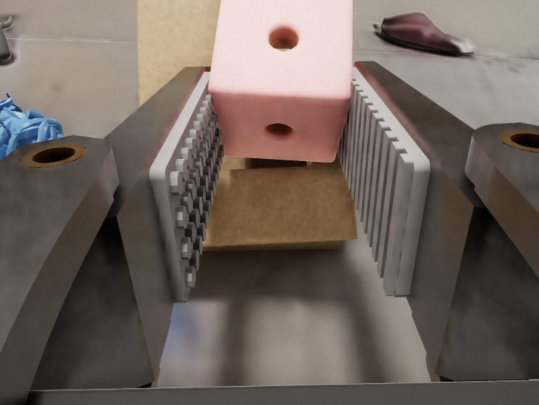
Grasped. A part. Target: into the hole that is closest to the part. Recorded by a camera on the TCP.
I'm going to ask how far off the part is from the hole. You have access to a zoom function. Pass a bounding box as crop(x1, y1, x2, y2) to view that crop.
crop(140, 0, 380, 240)
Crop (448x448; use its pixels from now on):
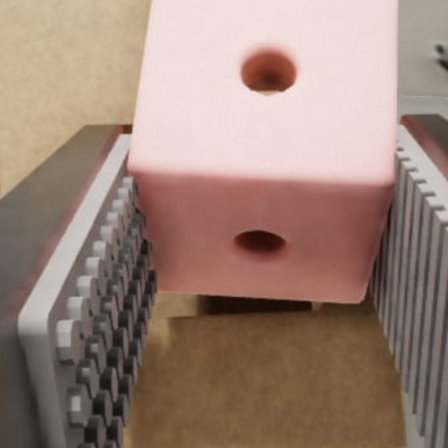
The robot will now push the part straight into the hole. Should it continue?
Not yet. Tilt the part's tail end 16° closer to the camera, pivoting on its leading end. Turn it 7° counterclockwise, as seen from its tail end. Shift the part 7 mm left. Then push it straight in.
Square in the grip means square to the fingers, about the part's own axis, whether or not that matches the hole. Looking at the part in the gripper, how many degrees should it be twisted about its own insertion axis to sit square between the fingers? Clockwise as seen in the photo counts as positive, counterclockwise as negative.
-5°
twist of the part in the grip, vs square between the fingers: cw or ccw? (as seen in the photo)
cw
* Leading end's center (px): [265, 211]
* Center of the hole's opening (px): [218, 216]
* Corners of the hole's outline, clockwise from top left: [116, 124], [312, 115], [323, 309], [123, 319]
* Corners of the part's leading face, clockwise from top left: [176, 124], [367, 134], [363, 307], [155, 294]
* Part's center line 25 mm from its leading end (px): [268, 94]
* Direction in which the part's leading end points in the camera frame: [0.01, 0.36, 0.93]
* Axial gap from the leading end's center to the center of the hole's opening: 4 mm
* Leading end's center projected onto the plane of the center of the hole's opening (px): [264, 219]
